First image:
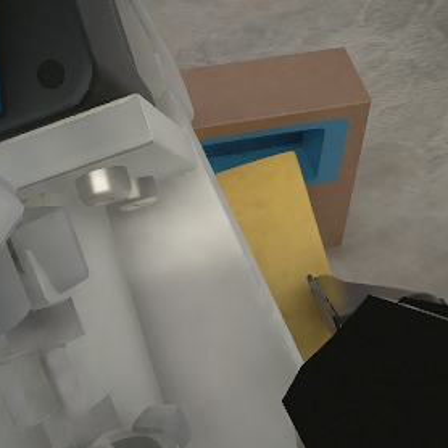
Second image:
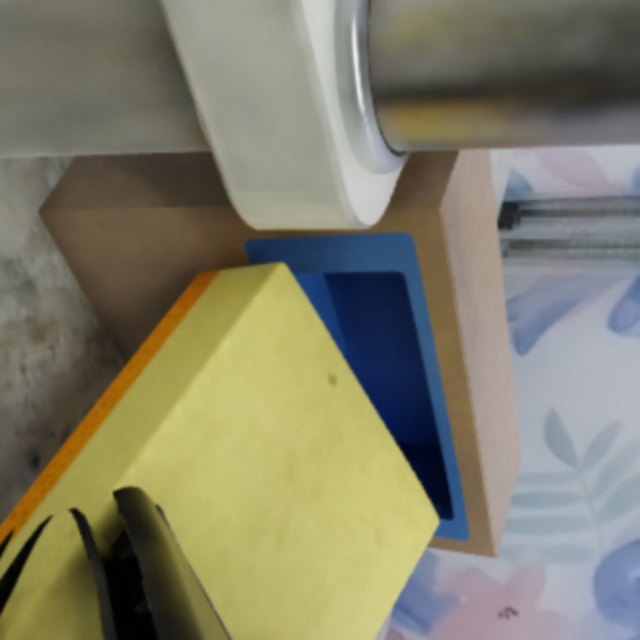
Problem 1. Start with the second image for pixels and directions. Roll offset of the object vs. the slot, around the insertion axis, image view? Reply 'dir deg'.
ccw 14

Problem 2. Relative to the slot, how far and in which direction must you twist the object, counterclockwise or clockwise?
Twist it 14° clockwise.

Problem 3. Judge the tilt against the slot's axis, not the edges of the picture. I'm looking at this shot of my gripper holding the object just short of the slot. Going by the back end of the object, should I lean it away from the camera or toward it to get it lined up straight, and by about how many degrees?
Toward the camera, 7°

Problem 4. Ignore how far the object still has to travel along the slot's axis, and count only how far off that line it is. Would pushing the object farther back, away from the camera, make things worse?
No

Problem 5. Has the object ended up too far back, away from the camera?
No

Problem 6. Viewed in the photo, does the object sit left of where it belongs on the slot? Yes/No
Yes

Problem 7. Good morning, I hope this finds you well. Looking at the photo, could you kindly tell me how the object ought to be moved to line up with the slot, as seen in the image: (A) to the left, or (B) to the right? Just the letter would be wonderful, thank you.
B

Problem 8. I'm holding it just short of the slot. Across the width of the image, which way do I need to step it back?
To the right.

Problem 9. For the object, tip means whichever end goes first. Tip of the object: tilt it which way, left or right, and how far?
11° to the left

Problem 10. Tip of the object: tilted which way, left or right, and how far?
11° to the right

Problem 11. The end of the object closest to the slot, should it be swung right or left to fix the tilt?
It should be swung left.
